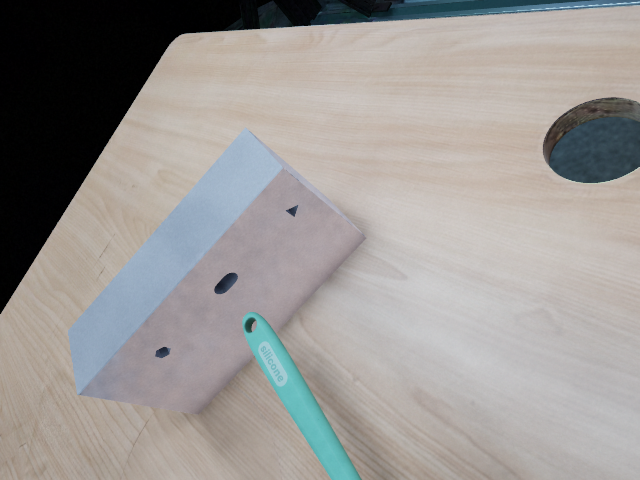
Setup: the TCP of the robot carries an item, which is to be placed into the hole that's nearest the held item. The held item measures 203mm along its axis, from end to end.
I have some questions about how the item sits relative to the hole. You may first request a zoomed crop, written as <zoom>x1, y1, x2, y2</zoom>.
<zoom>170, 200, 360, 390</zoom>
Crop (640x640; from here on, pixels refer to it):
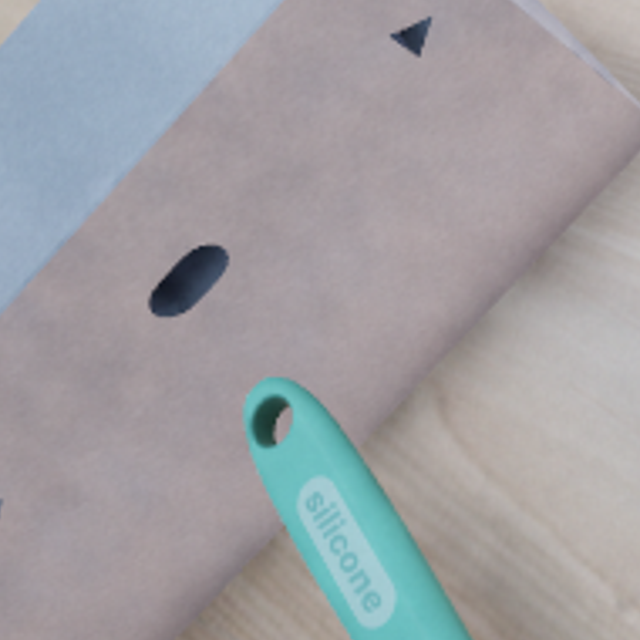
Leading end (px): (260, 386)
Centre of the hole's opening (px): (189, 281)
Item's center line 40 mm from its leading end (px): (387, 597)
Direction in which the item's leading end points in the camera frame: [-0.52, -0.61, 0.60]
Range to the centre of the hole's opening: 25.7 cm
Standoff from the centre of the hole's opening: 28.5 mm
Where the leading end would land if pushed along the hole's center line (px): (195, 268)
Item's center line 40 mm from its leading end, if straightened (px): (372, 589)
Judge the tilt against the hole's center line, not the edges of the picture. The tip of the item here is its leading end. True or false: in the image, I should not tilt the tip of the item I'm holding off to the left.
True
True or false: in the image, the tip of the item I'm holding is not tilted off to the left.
False
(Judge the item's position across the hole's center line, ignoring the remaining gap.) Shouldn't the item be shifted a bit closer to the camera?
No
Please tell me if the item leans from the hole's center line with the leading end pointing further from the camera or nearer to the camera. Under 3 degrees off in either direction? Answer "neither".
Nearer
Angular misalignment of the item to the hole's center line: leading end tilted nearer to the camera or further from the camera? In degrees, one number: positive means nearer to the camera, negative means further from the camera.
5.8
